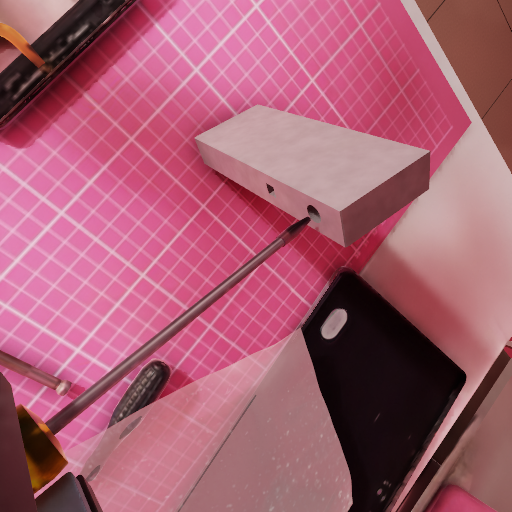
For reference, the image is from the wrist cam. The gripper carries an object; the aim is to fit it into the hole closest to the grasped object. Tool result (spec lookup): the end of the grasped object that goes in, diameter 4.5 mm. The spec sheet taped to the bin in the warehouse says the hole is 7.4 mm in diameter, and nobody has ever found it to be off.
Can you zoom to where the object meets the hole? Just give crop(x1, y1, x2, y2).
crop(240, 170, 340, 270)
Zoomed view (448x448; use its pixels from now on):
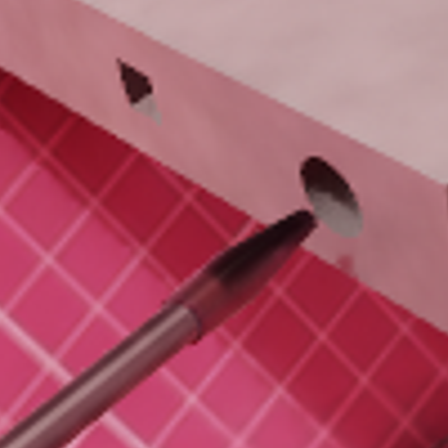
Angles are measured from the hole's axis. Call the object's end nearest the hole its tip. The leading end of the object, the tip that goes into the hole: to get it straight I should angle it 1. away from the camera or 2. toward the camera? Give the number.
2
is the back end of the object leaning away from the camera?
no
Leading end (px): x=306, y=219
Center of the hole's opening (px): x=331, y=198
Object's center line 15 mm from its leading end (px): x=193, y=312
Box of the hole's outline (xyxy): [300, 156, 363, 238]
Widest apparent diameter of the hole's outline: 94 px
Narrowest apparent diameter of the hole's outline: 43 px
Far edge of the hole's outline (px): x=314, y=209
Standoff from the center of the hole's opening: 3 mm
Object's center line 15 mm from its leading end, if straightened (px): x=155, y=318
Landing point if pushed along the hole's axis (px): x=332, y=202
